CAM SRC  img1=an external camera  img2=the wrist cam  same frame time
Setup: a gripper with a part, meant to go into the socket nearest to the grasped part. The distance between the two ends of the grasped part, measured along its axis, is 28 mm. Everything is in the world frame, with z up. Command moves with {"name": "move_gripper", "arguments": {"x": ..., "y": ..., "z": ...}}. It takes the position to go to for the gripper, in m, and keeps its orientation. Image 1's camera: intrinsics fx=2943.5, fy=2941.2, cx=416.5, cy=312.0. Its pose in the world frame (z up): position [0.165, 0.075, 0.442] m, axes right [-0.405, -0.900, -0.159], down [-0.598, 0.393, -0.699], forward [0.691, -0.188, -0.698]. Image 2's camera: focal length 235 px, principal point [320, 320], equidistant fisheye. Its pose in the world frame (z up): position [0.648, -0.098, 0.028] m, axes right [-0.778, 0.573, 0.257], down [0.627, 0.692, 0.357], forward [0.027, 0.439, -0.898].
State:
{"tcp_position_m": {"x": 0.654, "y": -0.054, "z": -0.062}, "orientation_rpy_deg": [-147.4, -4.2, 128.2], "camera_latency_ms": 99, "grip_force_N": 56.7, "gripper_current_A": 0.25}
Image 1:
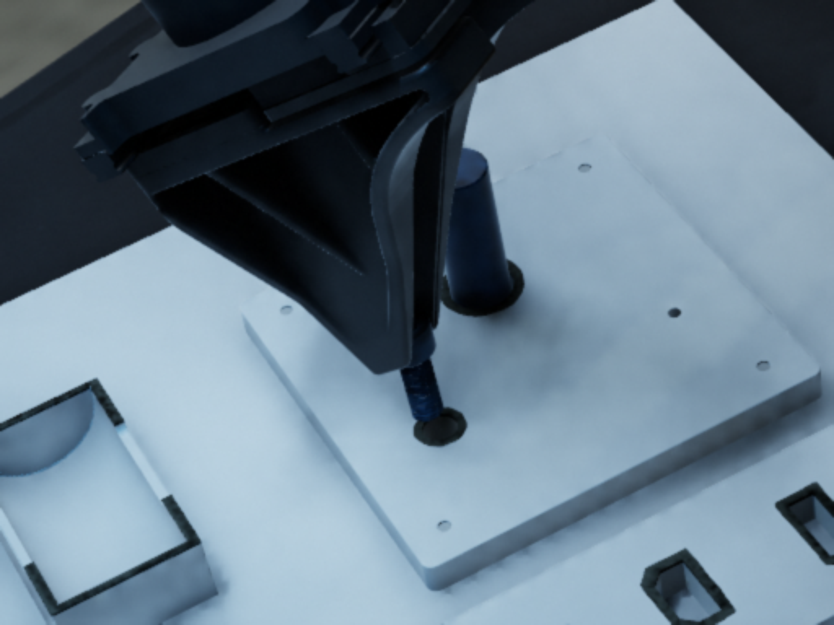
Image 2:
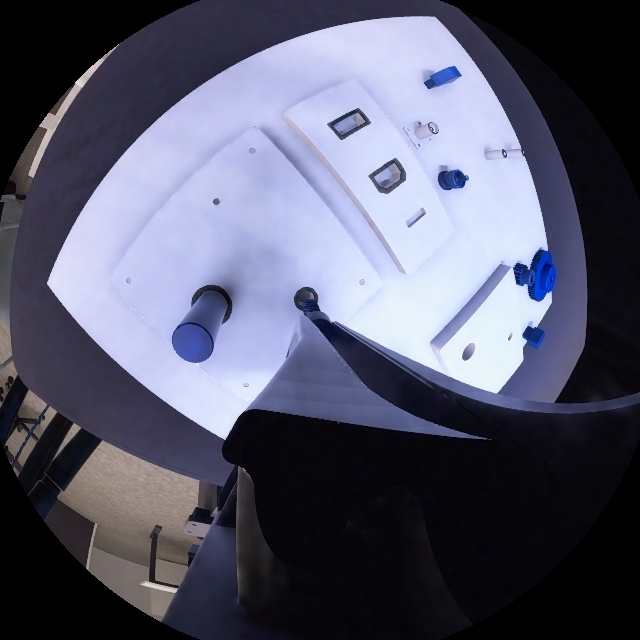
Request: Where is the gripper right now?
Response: {"x": 0.654, "y": -0.054, "z": -0.062}
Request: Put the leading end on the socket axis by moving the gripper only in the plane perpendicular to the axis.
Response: {"name": "move_gripper", "arguments": {"x": 0.653, "y": -0.056, "z": -0.062}}
